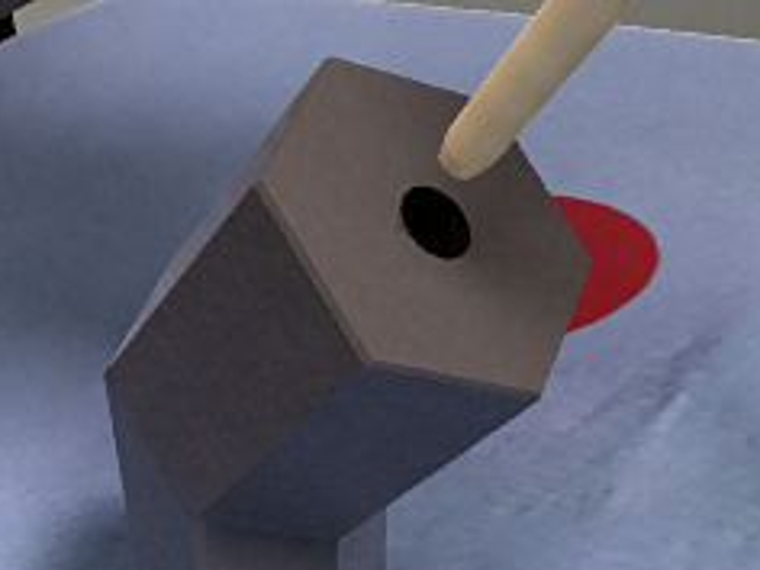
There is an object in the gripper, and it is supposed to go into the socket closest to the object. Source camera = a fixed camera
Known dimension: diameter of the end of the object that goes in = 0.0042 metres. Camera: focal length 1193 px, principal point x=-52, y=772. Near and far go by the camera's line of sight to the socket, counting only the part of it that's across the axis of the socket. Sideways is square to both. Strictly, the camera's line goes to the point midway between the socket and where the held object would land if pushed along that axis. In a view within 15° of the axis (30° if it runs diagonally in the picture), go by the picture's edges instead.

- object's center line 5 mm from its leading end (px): x=505, y=104
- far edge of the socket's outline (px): x=455, y=202
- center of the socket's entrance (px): x=435, y=222
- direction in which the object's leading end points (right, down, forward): [-0.27, 0.33, 0.91]
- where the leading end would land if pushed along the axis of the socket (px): x=404, y=216
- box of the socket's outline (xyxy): [400, 186, 470, 259]
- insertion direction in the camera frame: [-0.32, 0.25, 0.91]
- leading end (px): x=456, y=163

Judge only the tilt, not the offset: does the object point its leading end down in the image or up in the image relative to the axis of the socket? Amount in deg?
5° down
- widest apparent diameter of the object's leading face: 55 px
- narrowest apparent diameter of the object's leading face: 34 px

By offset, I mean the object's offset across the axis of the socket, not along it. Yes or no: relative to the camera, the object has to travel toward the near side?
No

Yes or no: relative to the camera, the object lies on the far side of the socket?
No
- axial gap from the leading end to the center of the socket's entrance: 6 mm

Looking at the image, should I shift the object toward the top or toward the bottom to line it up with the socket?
Shift it toward the bottom of the image.

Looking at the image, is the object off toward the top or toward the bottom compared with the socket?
It's off toward the top of the image.
